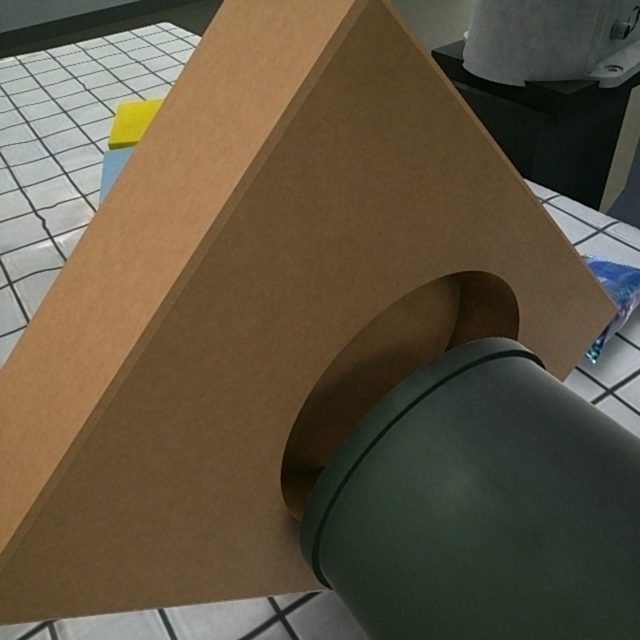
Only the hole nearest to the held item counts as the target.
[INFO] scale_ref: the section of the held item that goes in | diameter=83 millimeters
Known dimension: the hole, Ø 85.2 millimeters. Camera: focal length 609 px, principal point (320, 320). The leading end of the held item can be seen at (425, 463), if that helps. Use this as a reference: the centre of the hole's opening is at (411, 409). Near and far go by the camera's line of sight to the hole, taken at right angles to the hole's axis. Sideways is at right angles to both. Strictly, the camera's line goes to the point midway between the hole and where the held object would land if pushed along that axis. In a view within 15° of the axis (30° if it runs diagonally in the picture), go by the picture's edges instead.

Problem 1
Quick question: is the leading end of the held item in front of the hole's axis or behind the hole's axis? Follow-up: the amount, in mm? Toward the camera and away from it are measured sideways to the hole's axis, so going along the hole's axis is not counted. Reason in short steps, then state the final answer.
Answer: Leading end at (425, 463), hole at (411, 409)
Gap along the axis ≈ 9.7 mm
Pushed straight in, it lands at (402, 441)
Its miss has a component of 14.6 px away from the viewer
Scale that way ≈ 1.66 px/mm
Offset = 14.6 / 1.66 = 8.8 mm
So: behind, 8.8 mm

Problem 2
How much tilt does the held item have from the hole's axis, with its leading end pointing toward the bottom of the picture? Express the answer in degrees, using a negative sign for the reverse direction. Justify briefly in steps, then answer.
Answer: Leading end at (425, 463)
50 mm back along its center line: (576, 614)
If it were straight, that would be at (579, 611)
The difference has a component of 5.0 px toward the bottom of the picture
At about 4.49 px/mm, that's 5.0 / 4.49 = 1.1 mm
Its tail end leans asin(1.1 / 50) = 1° that way, so its leading end points toward the top of the picture
So: -1

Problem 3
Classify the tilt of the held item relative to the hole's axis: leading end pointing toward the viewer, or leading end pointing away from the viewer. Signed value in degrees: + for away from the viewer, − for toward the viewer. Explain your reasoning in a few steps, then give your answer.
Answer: Leading end at (425, 463)
50 mm back along its center line: (576, 614)
If it were straight, that would be at (579, 611)
The difference has a component of 0.2 px toward the viewer
At about 0.66 px/mm, that's 0.2 / 0.66 = 0.3 mm
Its tail end leans asin(0.3 / 50) = 0° that way
So: 0
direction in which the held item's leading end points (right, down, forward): [-0.56, -0.52, 0.64]
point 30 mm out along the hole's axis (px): (494, 483)
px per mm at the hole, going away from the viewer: 1.7
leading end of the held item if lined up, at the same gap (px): (436, 431)
